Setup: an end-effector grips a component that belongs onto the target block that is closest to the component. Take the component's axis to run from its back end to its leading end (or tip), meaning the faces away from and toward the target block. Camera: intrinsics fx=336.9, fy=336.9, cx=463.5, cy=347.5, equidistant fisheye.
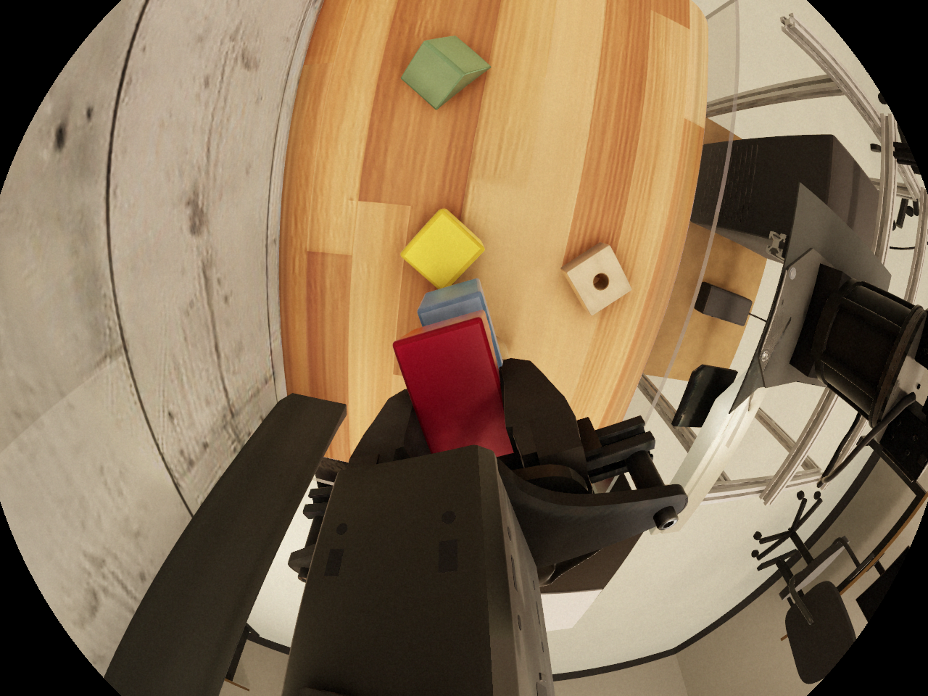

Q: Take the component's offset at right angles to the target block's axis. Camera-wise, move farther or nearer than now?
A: Nearer

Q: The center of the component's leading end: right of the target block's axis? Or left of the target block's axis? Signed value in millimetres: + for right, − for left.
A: 0.2

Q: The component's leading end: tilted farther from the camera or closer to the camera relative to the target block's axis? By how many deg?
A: 12° farther

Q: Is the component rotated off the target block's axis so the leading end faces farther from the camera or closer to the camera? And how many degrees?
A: 12° farther

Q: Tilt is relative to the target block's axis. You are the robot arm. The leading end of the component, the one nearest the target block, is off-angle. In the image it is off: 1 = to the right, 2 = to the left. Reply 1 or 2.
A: 1
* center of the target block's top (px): [469, 366]
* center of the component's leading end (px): [469, 391]
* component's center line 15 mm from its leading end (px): [466, 405]
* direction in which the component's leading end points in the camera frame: [0.09, -0.21, 0.97]
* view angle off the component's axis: 20°
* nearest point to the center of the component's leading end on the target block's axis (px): [469, 380]
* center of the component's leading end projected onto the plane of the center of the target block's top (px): [469, 376]
